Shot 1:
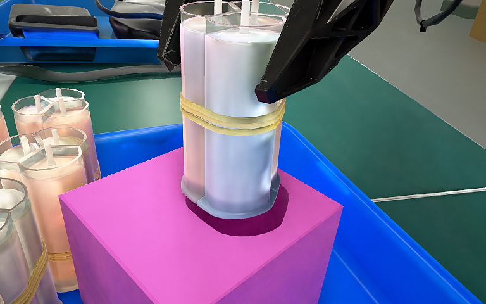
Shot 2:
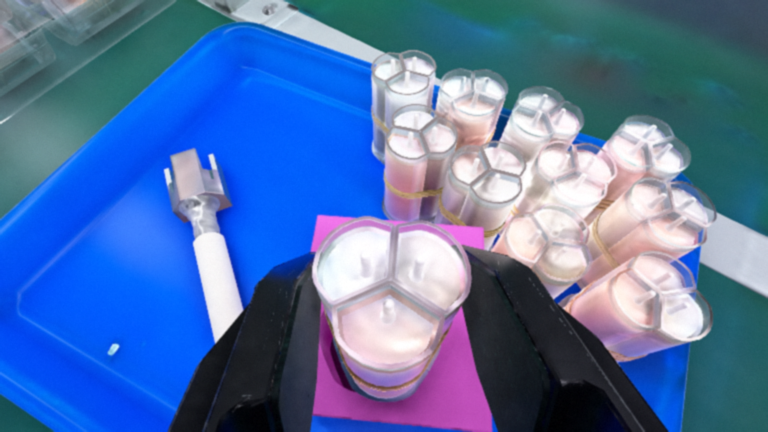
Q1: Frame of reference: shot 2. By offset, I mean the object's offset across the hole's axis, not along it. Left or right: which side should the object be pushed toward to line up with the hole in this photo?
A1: left
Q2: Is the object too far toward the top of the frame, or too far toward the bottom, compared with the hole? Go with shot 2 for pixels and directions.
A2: Too far toward the bottom
